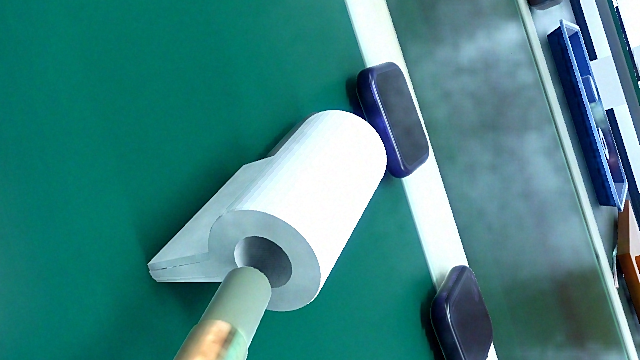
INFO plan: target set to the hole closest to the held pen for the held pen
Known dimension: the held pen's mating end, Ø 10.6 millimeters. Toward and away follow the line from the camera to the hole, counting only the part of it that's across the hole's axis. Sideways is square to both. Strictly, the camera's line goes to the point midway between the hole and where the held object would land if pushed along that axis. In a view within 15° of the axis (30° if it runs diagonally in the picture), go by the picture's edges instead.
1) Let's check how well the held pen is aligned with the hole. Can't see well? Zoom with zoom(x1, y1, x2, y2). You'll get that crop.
zoom(110, 140, 330, 360)
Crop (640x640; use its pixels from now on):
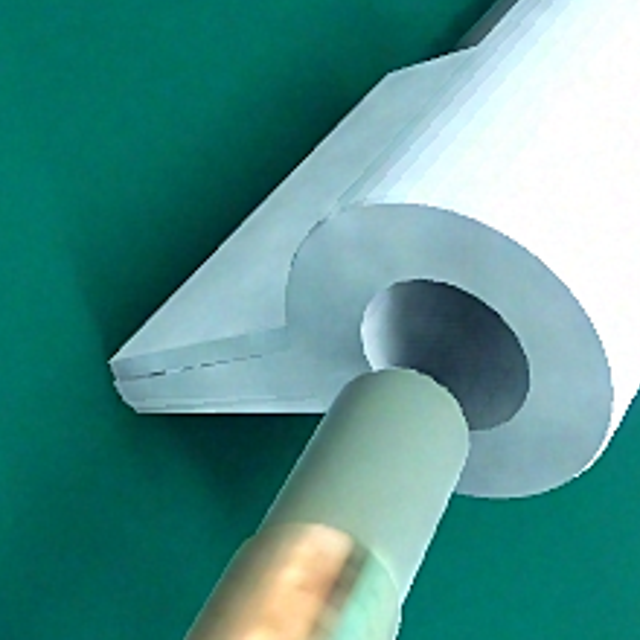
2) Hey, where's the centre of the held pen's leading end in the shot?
(405, 419)
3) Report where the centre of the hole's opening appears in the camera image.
(444, 356)
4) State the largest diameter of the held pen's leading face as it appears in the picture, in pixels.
142 px
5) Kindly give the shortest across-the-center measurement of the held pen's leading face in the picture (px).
112 px
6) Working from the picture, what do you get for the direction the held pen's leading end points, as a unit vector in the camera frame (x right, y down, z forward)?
[0.19, -0.42, 0.89]
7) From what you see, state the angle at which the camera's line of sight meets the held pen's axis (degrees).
39.1 deg
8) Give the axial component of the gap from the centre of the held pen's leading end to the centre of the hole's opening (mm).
3.5 mm
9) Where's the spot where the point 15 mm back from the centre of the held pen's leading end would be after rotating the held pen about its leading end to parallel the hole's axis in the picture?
(297, 571)
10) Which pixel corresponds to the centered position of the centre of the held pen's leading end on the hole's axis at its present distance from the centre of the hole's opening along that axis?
(422, 387)
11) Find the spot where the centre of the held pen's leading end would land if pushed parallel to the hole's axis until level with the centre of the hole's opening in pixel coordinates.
(427, 388)
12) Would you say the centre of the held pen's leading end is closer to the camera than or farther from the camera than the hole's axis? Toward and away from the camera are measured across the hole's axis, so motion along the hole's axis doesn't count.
farther
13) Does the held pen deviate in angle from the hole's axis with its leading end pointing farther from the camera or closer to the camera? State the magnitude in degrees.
farther, 9.1 deg
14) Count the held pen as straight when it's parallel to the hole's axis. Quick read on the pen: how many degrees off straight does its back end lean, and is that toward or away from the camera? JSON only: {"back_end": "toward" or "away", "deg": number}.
{"back_end": "toward", "deg": 9.1}
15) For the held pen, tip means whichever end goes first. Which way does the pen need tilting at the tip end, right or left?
Right
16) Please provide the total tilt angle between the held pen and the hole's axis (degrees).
10.5 deg
